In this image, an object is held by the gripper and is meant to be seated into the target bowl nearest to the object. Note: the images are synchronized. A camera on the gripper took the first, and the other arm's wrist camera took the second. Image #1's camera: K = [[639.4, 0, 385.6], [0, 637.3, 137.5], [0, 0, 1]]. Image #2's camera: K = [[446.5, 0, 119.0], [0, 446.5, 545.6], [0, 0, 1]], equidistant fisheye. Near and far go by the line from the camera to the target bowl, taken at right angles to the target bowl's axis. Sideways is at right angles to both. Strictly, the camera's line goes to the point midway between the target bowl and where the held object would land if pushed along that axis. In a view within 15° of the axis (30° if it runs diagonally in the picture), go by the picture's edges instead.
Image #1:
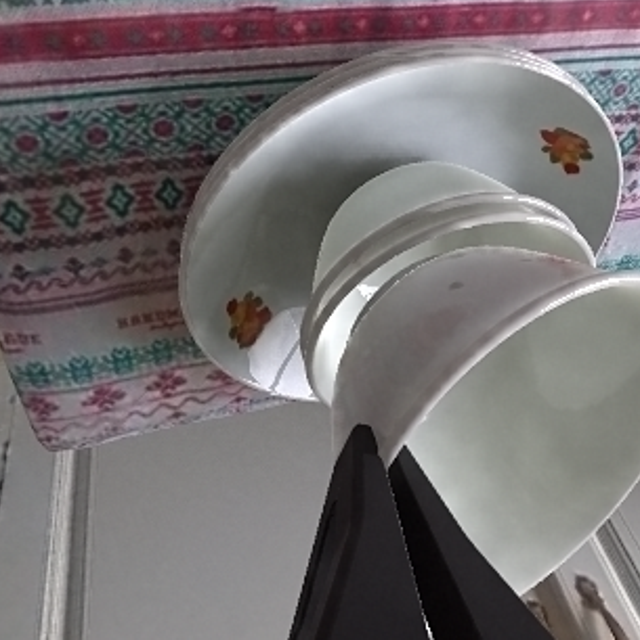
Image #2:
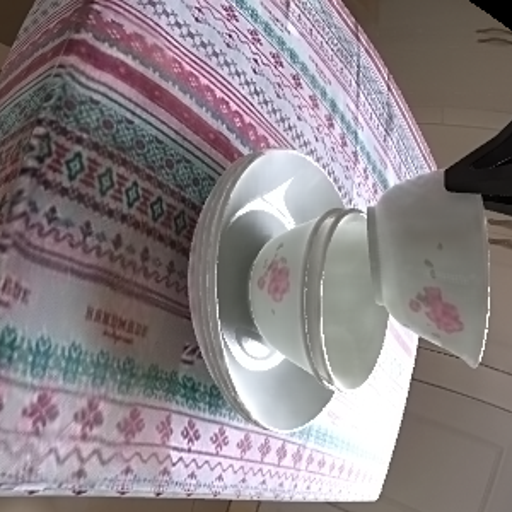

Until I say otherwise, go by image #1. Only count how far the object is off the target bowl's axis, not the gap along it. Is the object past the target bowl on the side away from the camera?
No
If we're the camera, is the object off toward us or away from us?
toward us
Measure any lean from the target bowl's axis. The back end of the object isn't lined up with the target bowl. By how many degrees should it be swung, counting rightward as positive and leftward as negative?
-15°
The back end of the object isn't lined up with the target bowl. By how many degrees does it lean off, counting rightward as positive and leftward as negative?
+15°
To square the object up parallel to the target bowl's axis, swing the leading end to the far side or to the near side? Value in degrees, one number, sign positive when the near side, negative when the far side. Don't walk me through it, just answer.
5
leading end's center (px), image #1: [423, 328]
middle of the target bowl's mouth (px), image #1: [458, 332]
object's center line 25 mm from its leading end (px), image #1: [471, 384]
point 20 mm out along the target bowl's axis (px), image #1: [482, 381]
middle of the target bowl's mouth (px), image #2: [361, 303]
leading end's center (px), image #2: [374, 255]
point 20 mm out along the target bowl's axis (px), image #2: [394, 308]
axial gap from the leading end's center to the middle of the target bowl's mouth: 11 mm
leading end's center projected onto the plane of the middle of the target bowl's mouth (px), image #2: [354, 253]
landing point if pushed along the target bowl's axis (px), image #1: [411, 300]
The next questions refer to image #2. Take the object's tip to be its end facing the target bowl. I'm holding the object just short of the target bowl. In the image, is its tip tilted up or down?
Down
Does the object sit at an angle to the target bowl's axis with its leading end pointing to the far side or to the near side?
near side
